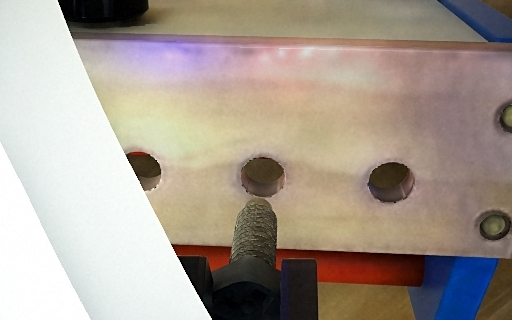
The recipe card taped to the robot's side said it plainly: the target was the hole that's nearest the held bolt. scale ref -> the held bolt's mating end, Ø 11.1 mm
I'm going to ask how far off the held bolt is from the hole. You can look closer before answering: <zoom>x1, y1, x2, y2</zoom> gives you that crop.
<zoom>170, 130, 350, 310</zoom>
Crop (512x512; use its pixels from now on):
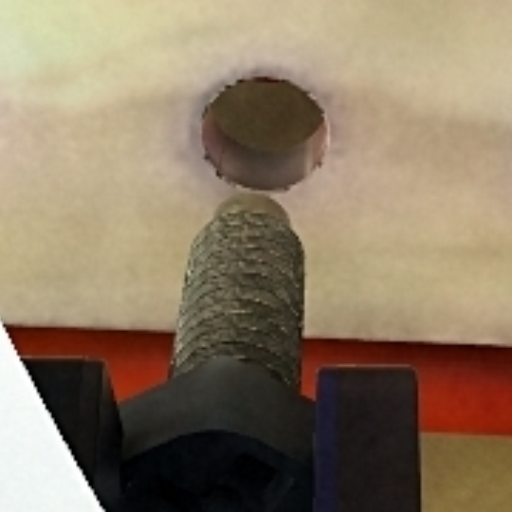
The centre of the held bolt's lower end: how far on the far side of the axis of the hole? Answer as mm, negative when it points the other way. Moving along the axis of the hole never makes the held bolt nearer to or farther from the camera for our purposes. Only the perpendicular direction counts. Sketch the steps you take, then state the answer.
Leading end at [250, 227], hole at [264, 136]
Gap along the axis ≈ 22.1 mm
Pushed straight in, it lands at [262, 132]
Its miss has a component of 3.3 px toward the camera
Scale that way ≈ 7.99 px/mm
Offset = 3.3 / 7.99 = 0.4 mm
Final answer: -0.4
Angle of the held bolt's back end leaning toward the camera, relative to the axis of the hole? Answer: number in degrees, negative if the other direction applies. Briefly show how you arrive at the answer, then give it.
Leading end at [250, 227]
30 mm back along its center line: [235, 385]
If it were straight, that would be at [229, 396]
The difference has a component of 11.5 px toward the camera
At about 9.88 px/mm, that's 11.5 / 9.88 = 1.2 mm
Its back end leans asin(1.2 / 30) = 2° that way, so its leading end points away from the camera
Final answer: +2
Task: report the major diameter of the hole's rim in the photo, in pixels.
126 px
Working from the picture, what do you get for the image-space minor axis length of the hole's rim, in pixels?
113 px
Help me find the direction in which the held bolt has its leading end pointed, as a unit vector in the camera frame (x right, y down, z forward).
[0.05, -0.37, 0.93]
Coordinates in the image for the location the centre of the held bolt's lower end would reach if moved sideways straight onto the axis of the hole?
[252, 230]
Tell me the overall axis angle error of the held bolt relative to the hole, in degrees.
2°
